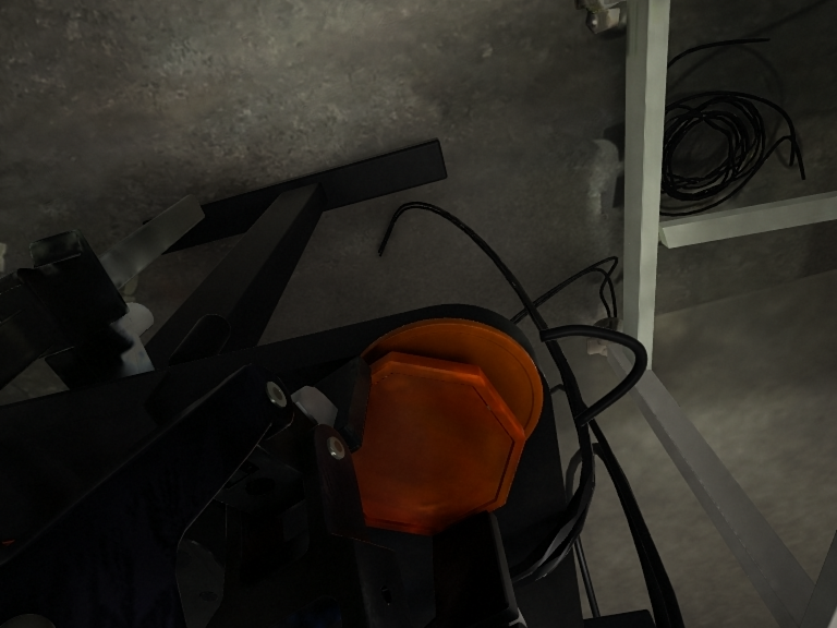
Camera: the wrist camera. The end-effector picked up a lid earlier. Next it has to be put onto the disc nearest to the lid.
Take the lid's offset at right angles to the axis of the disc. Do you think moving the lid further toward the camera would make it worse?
No
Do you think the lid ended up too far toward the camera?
No
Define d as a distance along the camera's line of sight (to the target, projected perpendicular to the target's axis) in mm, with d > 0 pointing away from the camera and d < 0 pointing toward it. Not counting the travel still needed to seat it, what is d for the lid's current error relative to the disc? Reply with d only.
6.3
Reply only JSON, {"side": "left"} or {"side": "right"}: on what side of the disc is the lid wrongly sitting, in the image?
{"side": "left"}
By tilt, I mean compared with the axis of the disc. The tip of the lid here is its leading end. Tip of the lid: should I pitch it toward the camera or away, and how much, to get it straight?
Toward, 7°
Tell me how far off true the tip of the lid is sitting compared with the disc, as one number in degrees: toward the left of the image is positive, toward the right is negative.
-3°
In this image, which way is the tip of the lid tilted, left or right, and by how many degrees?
Right, 3 degrees
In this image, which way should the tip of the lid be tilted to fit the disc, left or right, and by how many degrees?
Left, 3 degrees
